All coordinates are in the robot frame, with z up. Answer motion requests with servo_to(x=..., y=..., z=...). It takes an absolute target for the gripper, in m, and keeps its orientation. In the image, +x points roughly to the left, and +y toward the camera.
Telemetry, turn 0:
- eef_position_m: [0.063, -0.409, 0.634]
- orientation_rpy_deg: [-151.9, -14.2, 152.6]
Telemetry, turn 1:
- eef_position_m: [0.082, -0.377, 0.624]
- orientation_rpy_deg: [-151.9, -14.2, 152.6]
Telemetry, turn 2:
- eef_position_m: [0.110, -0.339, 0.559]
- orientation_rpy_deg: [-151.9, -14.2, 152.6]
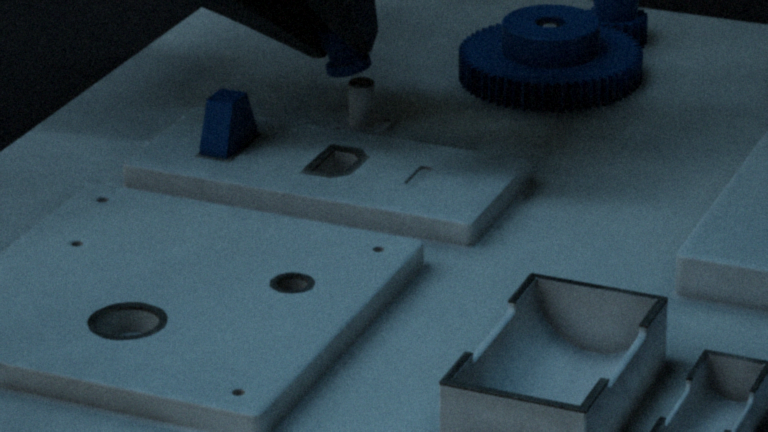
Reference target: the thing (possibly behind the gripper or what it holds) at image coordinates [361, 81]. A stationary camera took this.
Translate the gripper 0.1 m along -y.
servo_to(x=0.110, y=-0.439, z=0.559)
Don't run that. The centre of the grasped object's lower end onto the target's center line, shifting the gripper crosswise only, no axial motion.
servo_to(x=0.106, y=-0.337, z=0.559)
